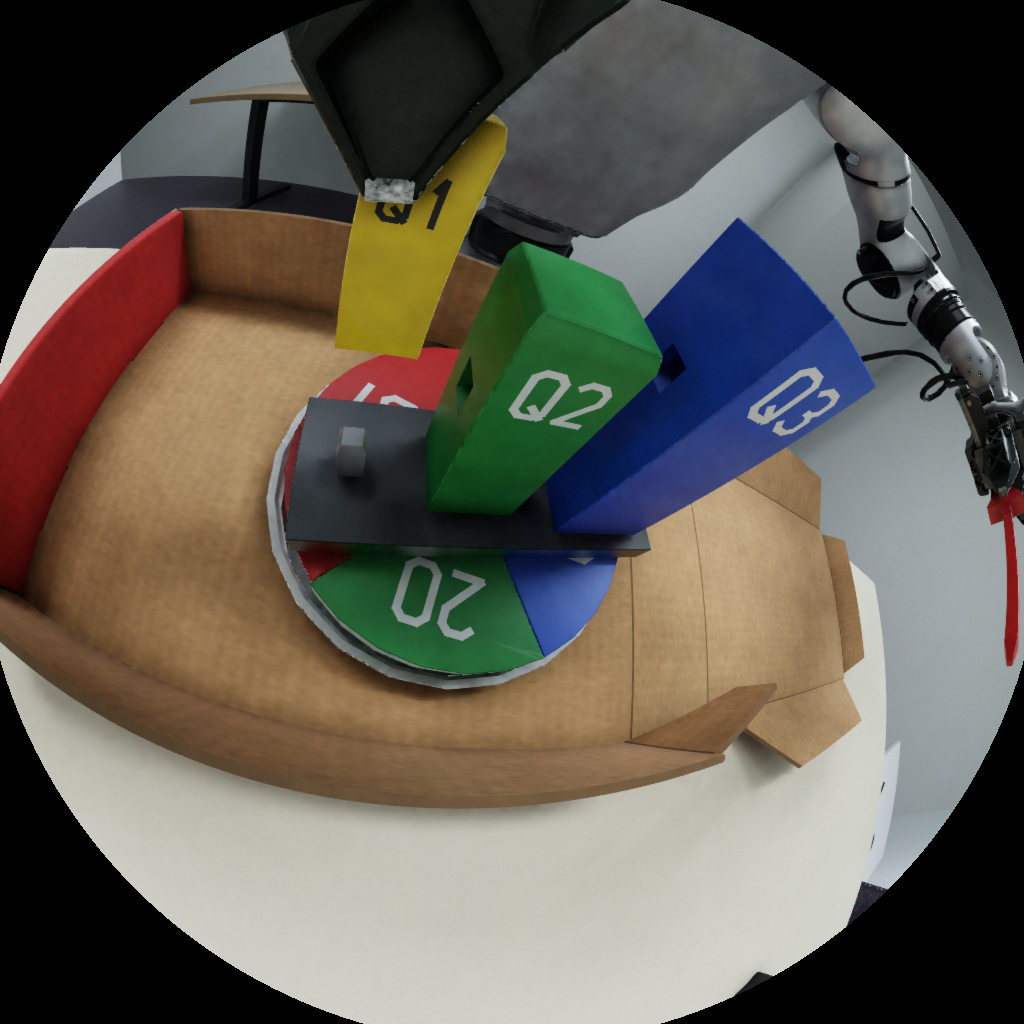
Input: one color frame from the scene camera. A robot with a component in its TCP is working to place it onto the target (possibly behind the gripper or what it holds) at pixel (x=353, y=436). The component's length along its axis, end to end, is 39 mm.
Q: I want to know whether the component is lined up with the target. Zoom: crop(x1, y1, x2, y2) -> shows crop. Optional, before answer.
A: crop(220, 60, 630, 470)
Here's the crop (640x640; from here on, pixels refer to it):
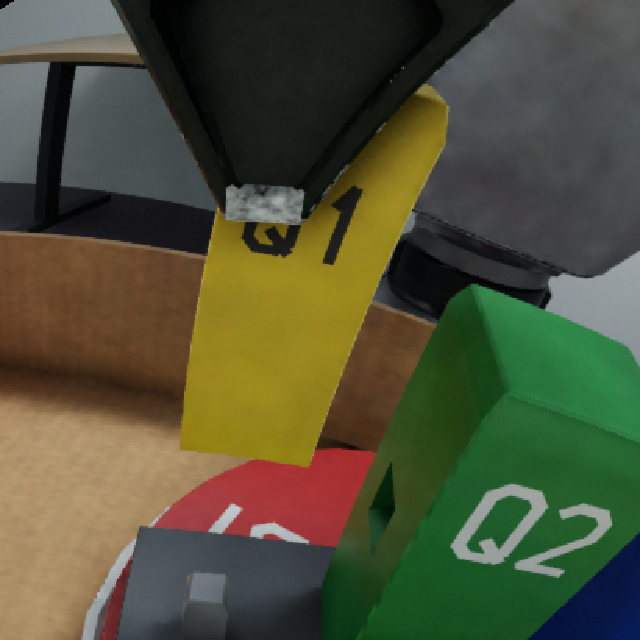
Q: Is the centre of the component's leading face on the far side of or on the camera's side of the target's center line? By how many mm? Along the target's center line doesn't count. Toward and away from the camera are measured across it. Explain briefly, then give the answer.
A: Bottom at (251, 417), target at (207, 587)
Gap along the axis ≈ 25.1 mm
Pushed straight on, it lands at (228, 552)
Its miss has a component of 36.8 px away from the camera
Scale that way ≈ 5.73 px/mm
Offset = 36.8 / 5.73 = 6.4 mm
Answer: Far side, 6.4 mm
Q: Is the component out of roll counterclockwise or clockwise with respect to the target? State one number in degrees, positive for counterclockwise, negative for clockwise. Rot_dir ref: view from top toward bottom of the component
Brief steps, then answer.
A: Across its bottom, its midline runs from (190, 409) to (312, 427)
Matched to the target, that would run from (190, 409) to (312, 427)
So it's rolled about 0°
Answer: 0
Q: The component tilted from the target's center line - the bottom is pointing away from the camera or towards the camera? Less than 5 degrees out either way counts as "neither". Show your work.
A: If it were straight, the component would be seen about 51° from end-on
It's seen about 51° from end-on
Its top leans 51 - 51 = 0°
Answer: neither
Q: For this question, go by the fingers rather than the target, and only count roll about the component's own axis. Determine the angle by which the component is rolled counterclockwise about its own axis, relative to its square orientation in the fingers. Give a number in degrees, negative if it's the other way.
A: 2
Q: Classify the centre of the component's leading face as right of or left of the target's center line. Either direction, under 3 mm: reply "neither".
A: neither
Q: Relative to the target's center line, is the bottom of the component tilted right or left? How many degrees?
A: 0 degrees
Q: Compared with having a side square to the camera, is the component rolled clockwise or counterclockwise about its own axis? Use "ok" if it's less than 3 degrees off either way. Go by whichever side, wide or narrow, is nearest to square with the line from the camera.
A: ok
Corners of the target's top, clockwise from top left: (189, 568), (229, 572), (226, 606), (184, 603)
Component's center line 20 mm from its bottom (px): (294, 259)
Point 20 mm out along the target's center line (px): (218, 486)
